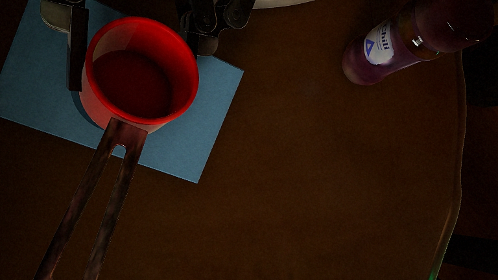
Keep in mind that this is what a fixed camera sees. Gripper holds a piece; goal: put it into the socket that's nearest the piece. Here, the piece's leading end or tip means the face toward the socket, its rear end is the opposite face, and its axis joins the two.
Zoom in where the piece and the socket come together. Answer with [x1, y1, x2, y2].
[20, 0, 230, 210]
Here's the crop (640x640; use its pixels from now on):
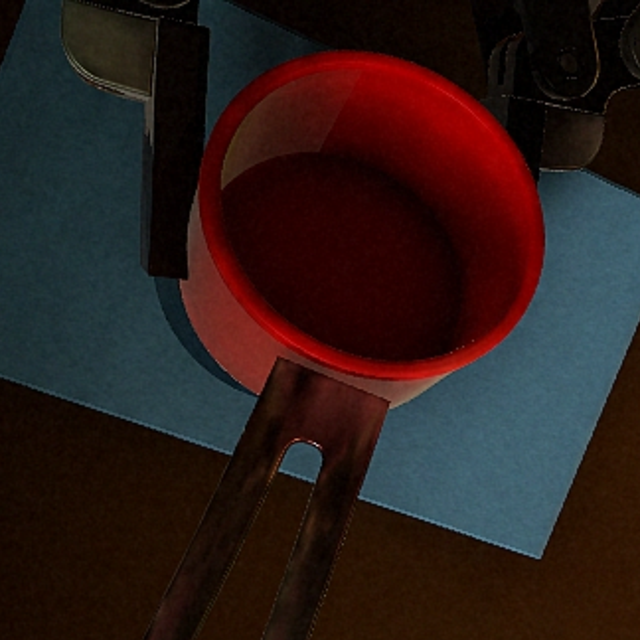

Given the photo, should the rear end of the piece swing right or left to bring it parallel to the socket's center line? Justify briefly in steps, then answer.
Leading end at (333, 281)
30 mm back along its center line: (377, 224)
If it were straight, that would be at (322, 286)
The difference has a component of 57.6 px right
At about 6.99 px/mm, that's 57.6 / 6.99 = 8.2 mm
Its rear end leans asin(8.2 / 30) = 16° that way, so its leading end points left
Final answer: Left

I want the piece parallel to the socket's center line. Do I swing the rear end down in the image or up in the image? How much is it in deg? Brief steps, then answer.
Leading end at (333, 281)
30 mm back along its center line: (377, 224)
If it were straight, that would be at (322, 286)
The difference has a component of 61.7 px up in the image
At about 6.74 px/mm, that's 61.7 / 6.74 = 9.2 mm
Its rear end leans asin(9.2 / 30) = 18° that way, so its leading end points down in the image
Final answer: Down, 18°

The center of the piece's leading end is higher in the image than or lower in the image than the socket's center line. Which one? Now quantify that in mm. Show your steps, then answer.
Leading end at (333, 281), socket at (303, 271)
Gap along the axis ≈ 28.5 mm
Pushed straight in, it lands at (341, 277)
Its miss has a component of 5.8 px down in the image
Scale that way ≈ 5.02 px/mm
Offset = 5.8 / 5.02 = 1.2 mm
Final answer: Lower, 1.2 mm

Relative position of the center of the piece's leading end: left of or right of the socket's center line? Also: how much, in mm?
Right, 7.1 mm

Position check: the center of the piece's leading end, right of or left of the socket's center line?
Right
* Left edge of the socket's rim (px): (153, 272)
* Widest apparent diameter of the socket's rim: 293 px
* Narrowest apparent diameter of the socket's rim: 270 px
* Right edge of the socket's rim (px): (442, 270)
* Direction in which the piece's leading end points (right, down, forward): [-0.52, 0.17, 0.84]
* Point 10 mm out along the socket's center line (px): (299, 272)
